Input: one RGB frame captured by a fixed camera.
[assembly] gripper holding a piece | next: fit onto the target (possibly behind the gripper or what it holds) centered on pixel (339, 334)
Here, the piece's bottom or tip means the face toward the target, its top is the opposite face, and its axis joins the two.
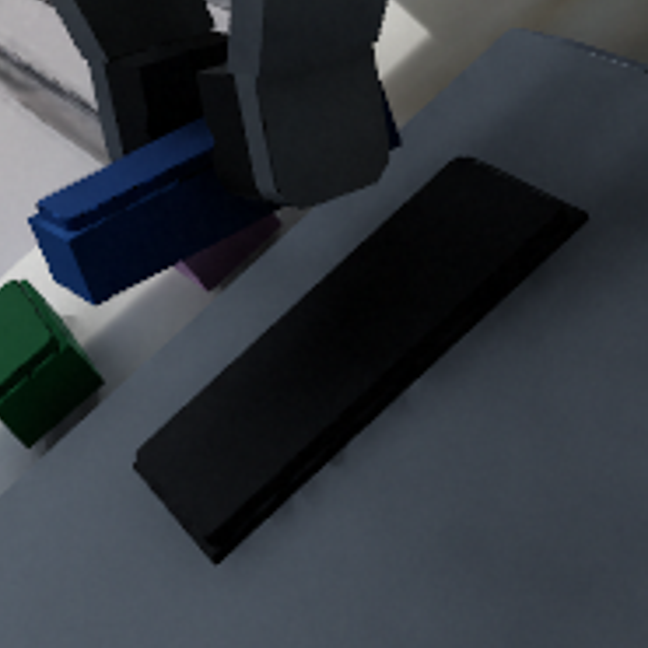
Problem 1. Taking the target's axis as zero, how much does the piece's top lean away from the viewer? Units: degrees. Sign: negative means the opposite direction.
+5

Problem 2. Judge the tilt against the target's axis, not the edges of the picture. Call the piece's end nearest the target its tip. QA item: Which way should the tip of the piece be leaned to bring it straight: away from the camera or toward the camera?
The tip should be leaned 5° away from the camera.

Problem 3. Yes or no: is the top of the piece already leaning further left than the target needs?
no

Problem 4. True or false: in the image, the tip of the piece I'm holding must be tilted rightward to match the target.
True

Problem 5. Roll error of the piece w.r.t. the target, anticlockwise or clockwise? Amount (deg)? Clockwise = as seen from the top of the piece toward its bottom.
anticlockwise, 6°

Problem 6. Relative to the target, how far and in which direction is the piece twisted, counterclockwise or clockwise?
It's twisted 6° counterclockwise.

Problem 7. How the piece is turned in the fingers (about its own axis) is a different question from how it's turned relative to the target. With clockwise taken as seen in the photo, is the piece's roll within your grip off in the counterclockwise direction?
No

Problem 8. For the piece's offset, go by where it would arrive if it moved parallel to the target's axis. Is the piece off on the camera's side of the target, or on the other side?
the other side

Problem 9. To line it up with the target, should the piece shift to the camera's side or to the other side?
the camera's side
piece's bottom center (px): (228, 212)
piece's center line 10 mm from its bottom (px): (202, 146)
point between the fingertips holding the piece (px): (248, 189)
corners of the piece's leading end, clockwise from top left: (53, 281), (347, 128), (403, 144), (95, 306)
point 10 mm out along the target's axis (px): (296, 282)
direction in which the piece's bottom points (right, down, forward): [0.34, 0.86, 0.38]
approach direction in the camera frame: [0.58, 0.67, 0.46]
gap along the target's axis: 17 mm
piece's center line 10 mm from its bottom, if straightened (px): (184, 160)
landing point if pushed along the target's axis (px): (297, 296)
